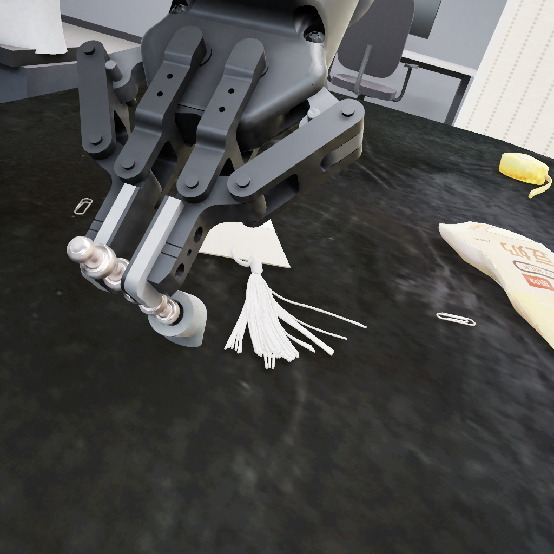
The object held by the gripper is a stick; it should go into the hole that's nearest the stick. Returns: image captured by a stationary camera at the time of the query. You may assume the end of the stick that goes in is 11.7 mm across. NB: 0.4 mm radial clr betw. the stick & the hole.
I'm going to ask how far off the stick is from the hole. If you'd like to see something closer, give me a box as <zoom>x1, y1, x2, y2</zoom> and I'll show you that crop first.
<zoom>130, 250, 230, 350</zoom>
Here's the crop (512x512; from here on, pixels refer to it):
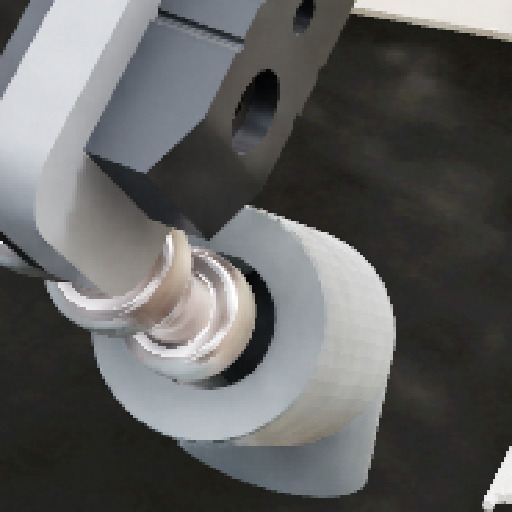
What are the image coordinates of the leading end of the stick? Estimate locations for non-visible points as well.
(197, 321)
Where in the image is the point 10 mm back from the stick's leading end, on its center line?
(157, 293)
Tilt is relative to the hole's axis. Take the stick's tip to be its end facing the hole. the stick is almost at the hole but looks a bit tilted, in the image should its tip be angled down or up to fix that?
its tip should be angled up.
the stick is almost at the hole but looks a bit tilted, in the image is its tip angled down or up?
its tip is angled down.
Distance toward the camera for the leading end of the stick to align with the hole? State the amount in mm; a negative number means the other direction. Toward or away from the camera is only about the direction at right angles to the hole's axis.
0
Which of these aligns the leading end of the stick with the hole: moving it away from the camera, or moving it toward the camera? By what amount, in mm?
0 mm
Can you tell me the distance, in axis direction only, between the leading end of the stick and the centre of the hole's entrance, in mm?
2
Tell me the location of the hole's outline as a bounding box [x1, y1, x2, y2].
[141, 252, 275, 389]
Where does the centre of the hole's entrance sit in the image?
(208, 320)
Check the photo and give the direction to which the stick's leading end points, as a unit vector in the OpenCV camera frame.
[0.14, 0.30, 0.94]
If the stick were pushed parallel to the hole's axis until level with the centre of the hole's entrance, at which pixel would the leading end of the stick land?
(205, 322)
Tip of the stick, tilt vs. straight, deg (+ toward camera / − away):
6°
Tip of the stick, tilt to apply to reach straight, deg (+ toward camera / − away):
-6°
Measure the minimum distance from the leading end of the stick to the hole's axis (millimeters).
0
